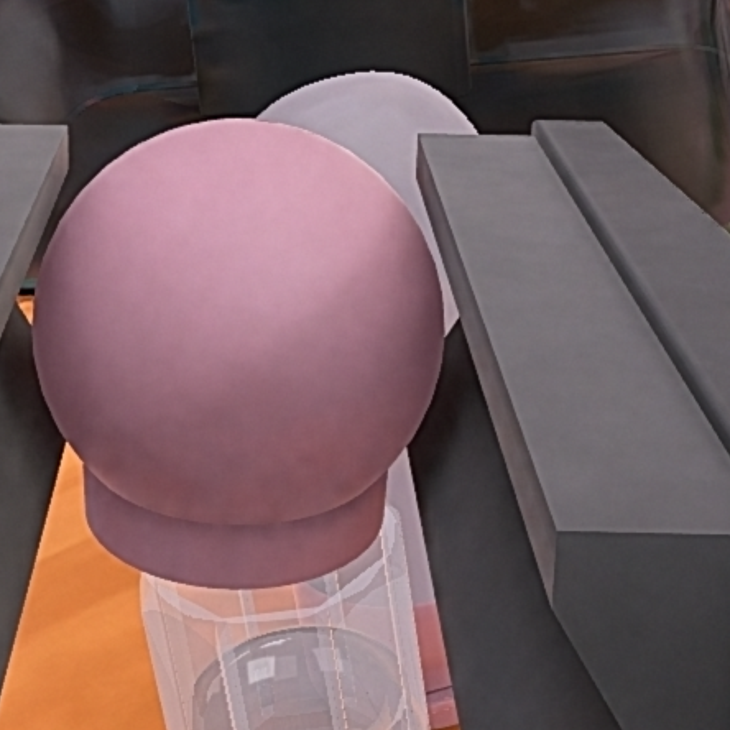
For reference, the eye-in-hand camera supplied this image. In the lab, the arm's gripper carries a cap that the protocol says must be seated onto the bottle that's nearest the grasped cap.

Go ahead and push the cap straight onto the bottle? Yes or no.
No. Swing the cap's upper end 10 deg to the left and 2 deg toward the viewer, pivoting on its lower end. Shift the cap 2 mm to the right and 2 mm away from the viewer. Then slide it straight on.
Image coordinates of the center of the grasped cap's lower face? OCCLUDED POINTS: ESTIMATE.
[234, 507]
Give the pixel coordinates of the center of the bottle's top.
[269, 542]
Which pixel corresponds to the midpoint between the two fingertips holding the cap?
[239, 290]
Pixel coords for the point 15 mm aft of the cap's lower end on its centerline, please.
[238, 294]
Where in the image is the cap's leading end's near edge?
[249, 592]
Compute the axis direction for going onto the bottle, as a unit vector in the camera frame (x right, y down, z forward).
[0.15, 0.91, 0.39]
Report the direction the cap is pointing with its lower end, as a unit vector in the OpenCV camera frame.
[-0.02, 0.94, 0.34]
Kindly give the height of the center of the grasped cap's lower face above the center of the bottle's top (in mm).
5 mm
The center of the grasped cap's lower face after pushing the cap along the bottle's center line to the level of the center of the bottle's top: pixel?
[245, 569]
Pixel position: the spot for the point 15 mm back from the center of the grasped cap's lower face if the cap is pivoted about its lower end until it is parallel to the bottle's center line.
[196, 303]
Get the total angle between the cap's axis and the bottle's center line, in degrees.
10 deg
